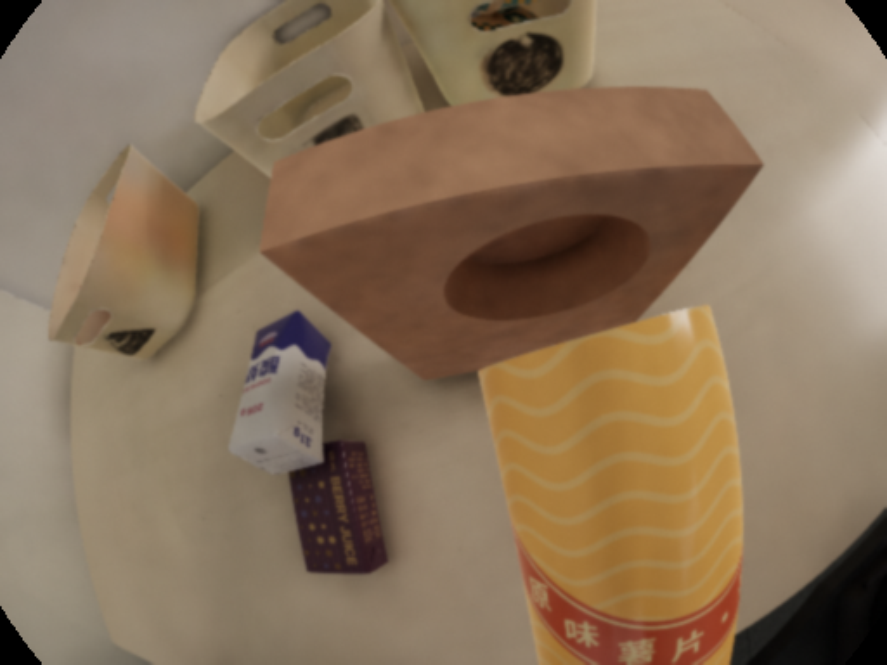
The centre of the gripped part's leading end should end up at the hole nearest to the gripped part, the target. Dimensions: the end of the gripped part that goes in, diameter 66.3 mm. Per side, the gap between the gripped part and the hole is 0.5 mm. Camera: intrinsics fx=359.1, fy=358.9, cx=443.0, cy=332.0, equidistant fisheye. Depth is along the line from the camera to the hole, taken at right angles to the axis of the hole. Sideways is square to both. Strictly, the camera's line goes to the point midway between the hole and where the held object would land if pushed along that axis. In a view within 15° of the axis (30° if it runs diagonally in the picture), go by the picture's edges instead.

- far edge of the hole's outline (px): (562, 311)
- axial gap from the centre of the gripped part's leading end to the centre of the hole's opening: 24.2 mm
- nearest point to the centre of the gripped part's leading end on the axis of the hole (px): (570, 353)
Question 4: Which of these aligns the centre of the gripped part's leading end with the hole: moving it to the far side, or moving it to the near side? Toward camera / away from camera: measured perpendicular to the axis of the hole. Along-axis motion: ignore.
far side
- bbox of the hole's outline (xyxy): [443, 214, 650, 320]
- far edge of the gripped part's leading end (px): (592, 347)
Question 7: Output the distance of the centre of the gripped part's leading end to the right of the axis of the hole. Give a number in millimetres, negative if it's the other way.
+7.7
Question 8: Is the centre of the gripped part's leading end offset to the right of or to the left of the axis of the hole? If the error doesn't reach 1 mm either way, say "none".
right
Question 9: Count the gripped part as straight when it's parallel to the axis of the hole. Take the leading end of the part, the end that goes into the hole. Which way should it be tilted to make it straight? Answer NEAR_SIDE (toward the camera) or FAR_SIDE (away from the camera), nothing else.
FAR_SIDE
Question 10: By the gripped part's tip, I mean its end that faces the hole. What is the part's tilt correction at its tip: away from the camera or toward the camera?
The tip needs 9.3° away from the camera.
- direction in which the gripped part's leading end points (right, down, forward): [-0.21, -0.96, 0.18]
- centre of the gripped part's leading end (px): (594, 342)
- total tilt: 9.3°
